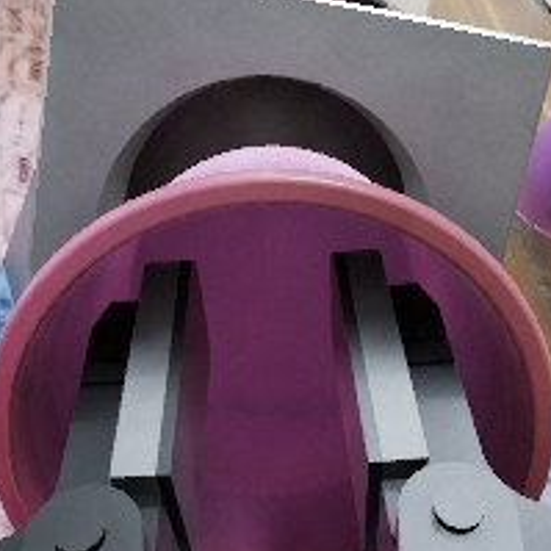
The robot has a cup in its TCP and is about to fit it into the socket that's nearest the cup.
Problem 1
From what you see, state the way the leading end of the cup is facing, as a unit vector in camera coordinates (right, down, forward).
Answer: [-0.03, -0.39, 0.92]

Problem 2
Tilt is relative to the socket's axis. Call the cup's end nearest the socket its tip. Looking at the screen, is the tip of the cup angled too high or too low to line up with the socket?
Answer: Too high

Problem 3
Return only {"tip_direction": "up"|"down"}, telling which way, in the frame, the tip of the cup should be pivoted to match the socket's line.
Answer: {"tip_direction": "down"}

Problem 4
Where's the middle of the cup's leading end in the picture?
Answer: [272, 292]

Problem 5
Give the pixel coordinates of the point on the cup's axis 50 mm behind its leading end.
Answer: [274, 441]

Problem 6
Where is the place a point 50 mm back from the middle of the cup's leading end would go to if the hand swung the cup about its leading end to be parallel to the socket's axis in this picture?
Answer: [273, 398]

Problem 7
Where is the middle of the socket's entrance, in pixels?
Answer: [265, 252]

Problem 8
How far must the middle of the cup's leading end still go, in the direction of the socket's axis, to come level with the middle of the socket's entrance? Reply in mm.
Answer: Hard to tell from nearly end-on: probably 0 to 16 mm. A side view would settle it.

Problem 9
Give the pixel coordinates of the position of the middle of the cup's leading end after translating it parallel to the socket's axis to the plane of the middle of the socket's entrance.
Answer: [272, 285]

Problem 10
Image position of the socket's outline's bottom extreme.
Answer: [267, 409]

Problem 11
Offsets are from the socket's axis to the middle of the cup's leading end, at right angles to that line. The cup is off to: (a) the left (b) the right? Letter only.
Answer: b

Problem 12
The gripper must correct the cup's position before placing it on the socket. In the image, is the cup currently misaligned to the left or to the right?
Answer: To the right

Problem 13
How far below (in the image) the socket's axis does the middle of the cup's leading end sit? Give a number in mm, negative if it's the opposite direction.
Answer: 6.6

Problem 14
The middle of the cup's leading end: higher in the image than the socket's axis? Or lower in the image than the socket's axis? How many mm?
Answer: lower, 6.6 mm

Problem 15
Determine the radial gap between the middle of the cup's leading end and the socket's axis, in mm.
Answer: 6.7 mm

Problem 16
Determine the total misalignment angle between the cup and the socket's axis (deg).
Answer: 7 degrees
